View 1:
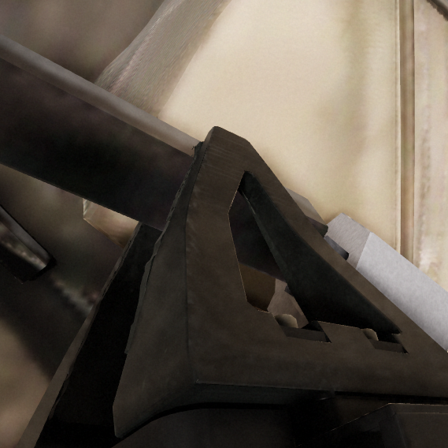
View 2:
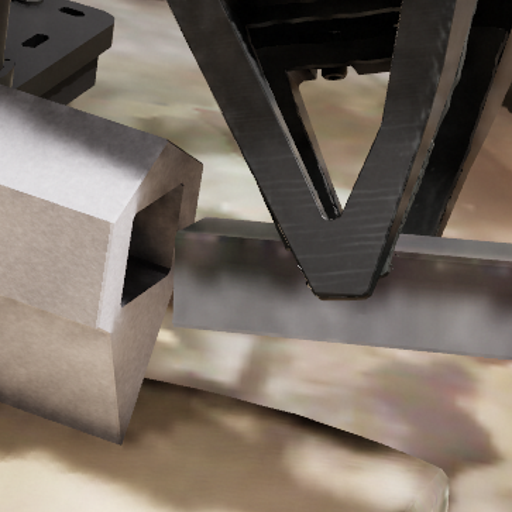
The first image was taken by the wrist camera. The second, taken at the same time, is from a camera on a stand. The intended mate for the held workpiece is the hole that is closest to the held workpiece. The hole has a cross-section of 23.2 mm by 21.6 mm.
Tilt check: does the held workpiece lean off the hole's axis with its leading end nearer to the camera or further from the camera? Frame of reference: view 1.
Further
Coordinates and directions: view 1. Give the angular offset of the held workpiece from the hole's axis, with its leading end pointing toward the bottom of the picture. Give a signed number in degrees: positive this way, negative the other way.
-9.1
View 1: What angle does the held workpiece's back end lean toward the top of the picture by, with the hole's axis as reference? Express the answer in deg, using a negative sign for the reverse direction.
-9.1
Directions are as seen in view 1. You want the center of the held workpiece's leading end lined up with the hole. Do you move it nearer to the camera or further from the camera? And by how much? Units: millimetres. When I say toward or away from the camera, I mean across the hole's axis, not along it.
0.1 mm further
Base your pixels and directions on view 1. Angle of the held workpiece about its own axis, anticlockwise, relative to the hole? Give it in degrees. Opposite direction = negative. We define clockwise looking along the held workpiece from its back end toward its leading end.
-10.3
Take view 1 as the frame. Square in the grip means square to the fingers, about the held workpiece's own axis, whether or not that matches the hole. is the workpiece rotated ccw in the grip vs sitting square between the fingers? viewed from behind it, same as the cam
yes
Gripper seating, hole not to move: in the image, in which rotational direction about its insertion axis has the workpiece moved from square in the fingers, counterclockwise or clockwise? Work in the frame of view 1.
Counterclockwise
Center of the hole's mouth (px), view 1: [314, 273]
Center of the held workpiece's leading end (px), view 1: [297, 239]
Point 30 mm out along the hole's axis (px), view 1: [239, 219]
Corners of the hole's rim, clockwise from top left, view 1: [326, 234], [350, 254], [302, 317], [283, 289]
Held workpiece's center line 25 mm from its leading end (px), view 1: [229, 207]
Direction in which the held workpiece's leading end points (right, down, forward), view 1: [0.77, 0.38, 0.52]
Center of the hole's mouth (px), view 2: [152, 244]
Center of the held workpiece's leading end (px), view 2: [190, 271]
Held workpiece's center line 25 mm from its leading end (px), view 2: [307, 282]
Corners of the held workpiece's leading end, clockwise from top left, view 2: [175, 232], [207, 216], [204, 308], [172, 327]
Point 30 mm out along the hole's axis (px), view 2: [281, 289]
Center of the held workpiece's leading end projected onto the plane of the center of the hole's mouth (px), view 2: [140, 254]
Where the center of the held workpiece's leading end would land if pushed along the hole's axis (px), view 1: [324, 259]
